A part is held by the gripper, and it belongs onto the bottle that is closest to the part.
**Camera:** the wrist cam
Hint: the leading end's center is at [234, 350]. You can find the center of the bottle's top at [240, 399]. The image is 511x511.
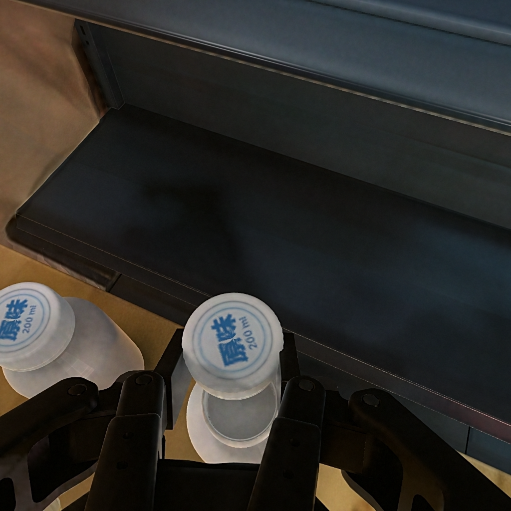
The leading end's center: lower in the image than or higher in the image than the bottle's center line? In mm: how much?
18 mm higher
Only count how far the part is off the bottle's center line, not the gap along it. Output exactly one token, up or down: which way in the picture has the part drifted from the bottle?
up
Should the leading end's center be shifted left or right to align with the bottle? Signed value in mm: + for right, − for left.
3
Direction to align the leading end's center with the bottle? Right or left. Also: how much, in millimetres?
3 mm right
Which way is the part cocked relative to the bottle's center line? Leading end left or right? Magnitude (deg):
0 deg
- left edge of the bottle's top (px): [200, 399]
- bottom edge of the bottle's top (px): [239, 444]
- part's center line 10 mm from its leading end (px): [233, 343]
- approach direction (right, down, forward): [0.00, 0.49, 0.87]
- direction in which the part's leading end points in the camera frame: [0.01, 0.49, 0.87]
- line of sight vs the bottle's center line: 9 deg
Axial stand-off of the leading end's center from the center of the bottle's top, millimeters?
Hard to tell when looking along the axis: about 0 to 15 mm. A look from the side would settle it.
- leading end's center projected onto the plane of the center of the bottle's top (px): [235, 356]
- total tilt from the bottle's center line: 0 deg
